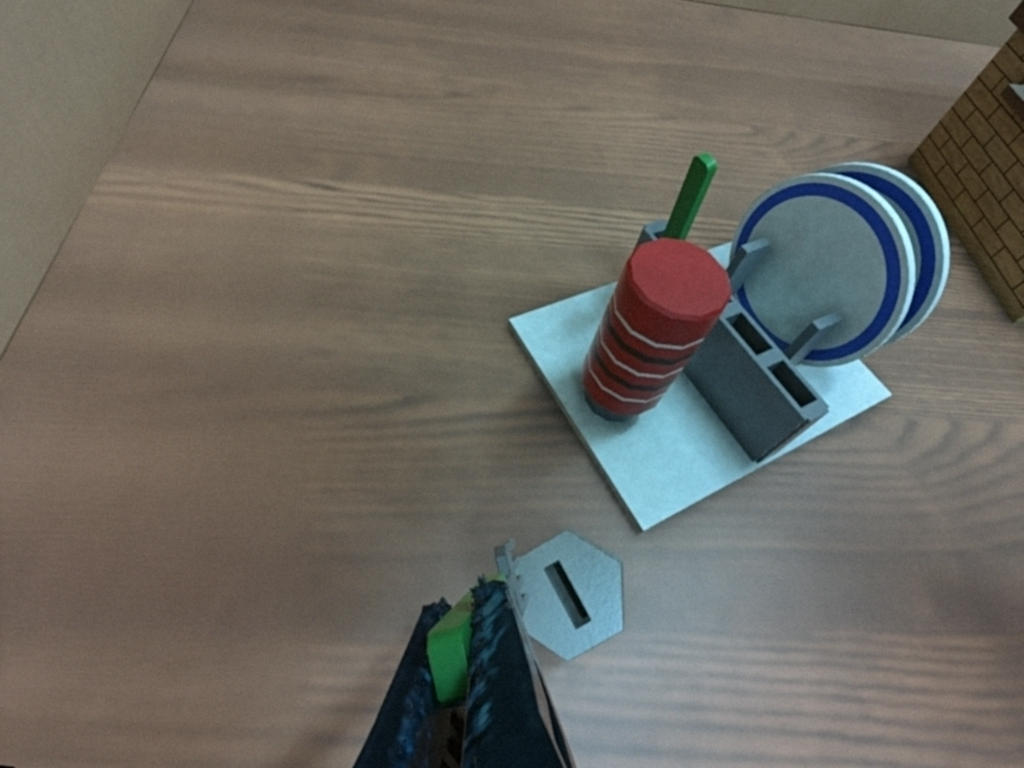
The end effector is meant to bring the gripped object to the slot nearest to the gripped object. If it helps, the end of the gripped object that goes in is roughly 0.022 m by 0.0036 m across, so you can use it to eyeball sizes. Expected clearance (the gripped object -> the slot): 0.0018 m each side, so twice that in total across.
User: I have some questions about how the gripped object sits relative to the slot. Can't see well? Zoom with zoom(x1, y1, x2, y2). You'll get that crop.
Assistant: zoom(400, 450, 620, 670)
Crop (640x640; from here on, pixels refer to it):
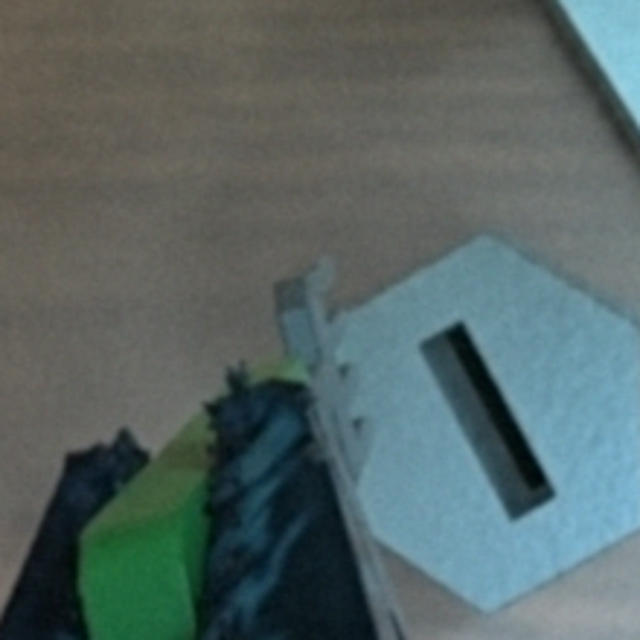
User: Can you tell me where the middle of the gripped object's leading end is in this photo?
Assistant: (340, 344)
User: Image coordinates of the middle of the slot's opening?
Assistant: (486, 419)
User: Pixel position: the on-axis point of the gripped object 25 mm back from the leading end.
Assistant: (319, 377)
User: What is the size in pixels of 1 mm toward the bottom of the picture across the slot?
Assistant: 7.9
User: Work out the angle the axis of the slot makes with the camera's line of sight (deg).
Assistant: 8.8
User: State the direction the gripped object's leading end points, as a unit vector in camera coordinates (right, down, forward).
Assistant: [0.10, 0.18, 0.98]
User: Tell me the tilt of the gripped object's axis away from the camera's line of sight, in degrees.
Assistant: 9.4
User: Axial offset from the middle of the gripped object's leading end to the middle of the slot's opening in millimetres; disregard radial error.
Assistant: Unclear from nearly end-on: roughly 10 to 35 mm. A look from the side would help.
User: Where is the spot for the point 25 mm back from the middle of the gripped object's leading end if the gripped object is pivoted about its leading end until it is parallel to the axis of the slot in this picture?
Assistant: (294, 359)
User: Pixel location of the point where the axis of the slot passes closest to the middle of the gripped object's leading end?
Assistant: (458, 444)
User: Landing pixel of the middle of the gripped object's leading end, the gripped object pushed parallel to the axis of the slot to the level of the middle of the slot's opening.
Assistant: (381, 331)
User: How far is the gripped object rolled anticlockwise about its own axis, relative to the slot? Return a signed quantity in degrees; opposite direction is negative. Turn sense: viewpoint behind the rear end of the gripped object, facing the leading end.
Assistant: -15.1
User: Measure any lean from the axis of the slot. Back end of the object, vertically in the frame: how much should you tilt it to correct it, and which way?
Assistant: 4.2°, up
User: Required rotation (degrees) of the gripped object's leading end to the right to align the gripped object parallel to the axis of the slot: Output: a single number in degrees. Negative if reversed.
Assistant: +6.0
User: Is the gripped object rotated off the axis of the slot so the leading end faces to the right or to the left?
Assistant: left
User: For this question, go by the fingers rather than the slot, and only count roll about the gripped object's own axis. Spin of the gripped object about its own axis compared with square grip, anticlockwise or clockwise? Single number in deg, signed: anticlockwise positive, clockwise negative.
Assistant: -0.6
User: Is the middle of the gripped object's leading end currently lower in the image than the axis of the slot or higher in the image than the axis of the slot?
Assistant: higher
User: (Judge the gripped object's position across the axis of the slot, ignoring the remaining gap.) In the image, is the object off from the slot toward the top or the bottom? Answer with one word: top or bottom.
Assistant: top
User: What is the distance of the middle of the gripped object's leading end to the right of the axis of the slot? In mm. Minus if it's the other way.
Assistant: -14.2
